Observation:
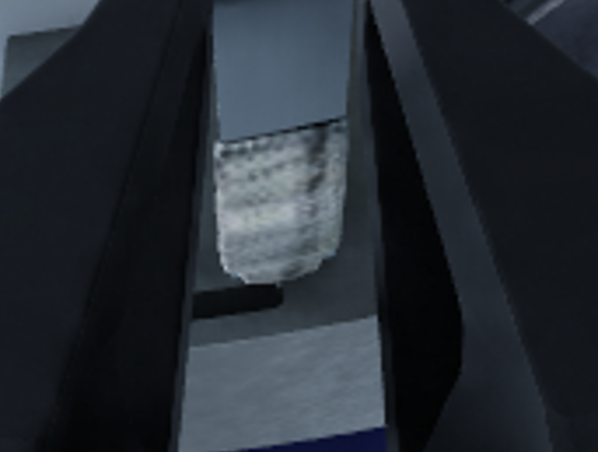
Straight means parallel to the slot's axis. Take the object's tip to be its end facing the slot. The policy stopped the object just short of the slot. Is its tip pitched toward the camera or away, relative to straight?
Its tip is pitched away from the camera.
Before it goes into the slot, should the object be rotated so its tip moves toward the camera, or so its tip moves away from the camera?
It should be rotated so its tip moves toward the camera.
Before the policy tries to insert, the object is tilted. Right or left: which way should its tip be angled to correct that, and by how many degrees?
Right, 9 degrees
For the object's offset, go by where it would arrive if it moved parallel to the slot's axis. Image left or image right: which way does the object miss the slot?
Image right
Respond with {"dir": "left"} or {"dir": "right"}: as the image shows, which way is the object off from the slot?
{"dir": "right"}
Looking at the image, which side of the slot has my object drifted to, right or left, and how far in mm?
Right, 11.8 mm
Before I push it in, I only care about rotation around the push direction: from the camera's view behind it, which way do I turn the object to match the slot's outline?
Clockwise
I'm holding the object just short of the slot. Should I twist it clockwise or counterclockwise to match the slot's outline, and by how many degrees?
Clockwise, 8 degrees.
